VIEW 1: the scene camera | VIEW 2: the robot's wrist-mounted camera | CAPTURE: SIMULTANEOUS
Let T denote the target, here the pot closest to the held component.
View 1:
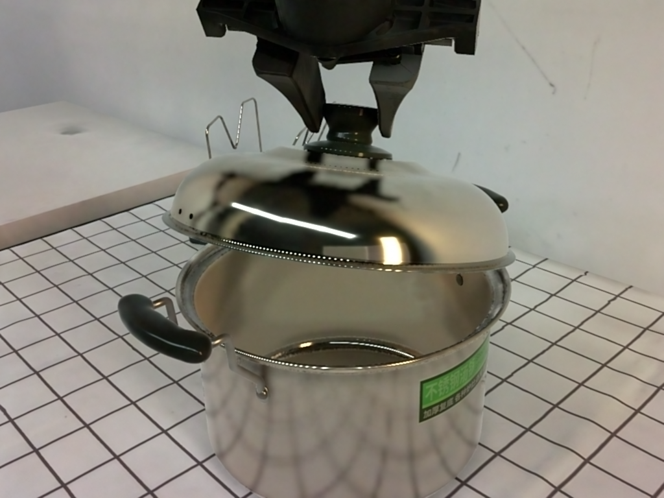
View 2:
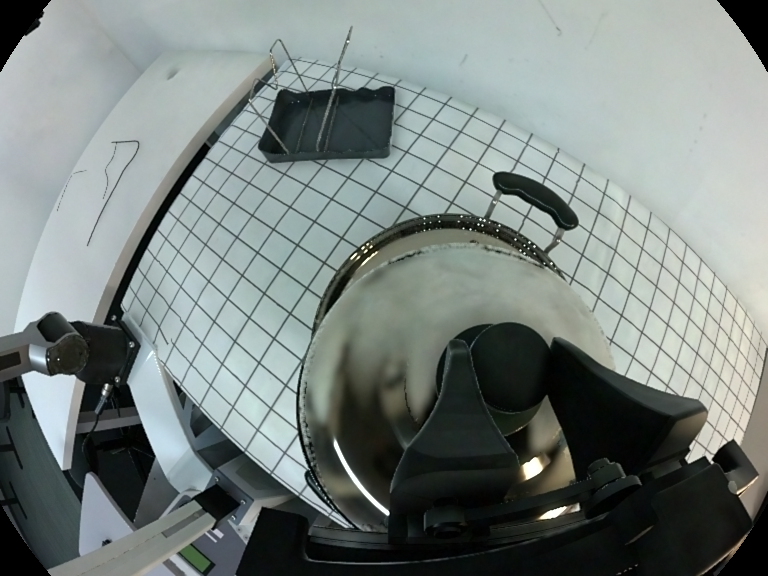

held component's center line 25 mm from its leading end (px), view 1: (343,193)
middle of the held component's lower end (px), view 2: (469,395)
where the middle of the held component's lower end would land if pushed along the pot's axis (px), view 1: (339,291)
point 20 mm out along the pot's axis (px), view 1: (342,245)
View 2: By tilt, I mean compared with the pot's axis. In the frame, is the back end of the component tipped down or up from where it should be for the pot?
up
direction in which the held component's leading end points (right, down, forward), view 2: [0.04, 0.47, 0.88]
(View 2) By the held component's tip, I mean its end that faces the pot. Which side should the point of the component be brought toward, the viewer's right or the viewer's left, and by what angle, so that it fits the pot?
The viewer's right, 4°
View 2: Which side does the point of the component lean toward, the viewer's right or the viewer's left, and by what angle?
The viewer's left, 4°
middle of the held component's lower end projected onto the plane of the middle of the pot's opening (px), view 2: (460,387)
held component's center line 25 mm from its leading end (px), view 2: (480,389)
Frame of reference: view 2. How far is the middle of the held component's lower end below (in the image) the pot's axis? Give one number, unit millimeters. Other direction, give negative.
27
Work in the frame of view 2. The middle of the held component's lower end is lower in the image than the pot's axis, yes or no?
yes
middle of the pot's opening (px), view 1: (342,272)
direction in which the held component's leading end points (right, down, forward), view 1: [-0.11, 0.98, 0.18]
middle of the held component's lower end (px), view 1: (339,232)
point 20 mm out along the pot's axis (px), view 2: (458,352)
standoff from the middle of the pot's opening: 42 mm
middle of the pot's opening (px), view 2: (454,351)
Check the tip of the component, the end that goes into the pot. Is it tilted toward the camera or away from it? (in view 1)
Toward the camera
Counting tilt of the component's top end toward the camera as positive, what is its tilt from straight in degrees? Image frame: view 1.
-15°
